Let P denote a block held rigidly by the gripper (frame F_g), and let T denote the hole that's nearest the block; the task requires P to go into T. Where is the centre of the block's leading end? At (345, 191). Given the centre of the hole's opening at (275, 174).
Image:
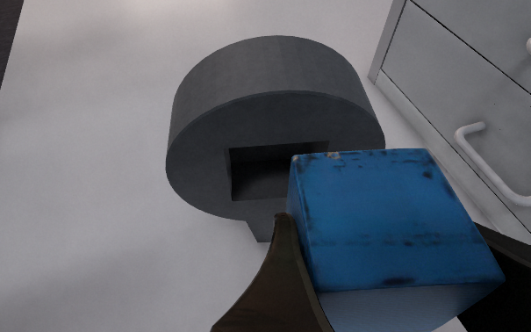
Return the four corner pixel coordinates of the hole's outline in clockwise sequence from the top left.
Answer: (223, 148), (329, 140), (315, 195), (232, 201)

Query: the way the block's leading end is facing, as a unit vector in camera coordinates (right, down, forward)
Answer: [-0.05, -0.73, 0.68]

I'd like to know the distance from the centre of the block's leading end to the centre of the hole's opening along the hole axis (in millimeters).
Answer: 30 mm

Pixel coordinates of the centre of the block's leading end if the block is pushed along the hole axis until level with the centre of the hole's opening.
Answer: (330, 138)

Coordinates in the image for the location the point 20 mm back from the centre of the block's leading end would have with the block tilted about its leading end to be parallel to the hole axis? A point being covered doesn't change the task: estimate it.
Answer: (358, 235)

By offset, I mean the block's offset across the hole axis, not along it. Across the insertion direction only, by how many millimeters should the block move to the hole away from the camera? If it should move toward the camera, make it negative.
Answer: +21 mm

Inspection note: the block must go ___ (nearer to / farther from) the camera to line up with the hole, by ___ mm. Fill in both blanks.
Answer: Farther from, 21 mm

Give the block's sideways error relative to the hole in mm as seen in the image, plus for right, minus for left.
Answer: +31 mm

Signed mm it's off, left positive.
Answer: -31 mm

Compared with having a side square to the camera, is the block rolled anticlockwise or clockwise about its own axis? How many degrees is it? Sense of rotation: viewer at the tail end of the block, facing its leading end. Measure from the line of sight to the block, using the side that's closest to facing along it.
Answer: clockwise, 21°

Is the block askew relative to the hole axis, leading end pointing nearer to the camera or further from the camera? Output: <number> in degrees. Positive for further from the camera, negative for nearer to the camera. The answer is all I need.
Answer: 6
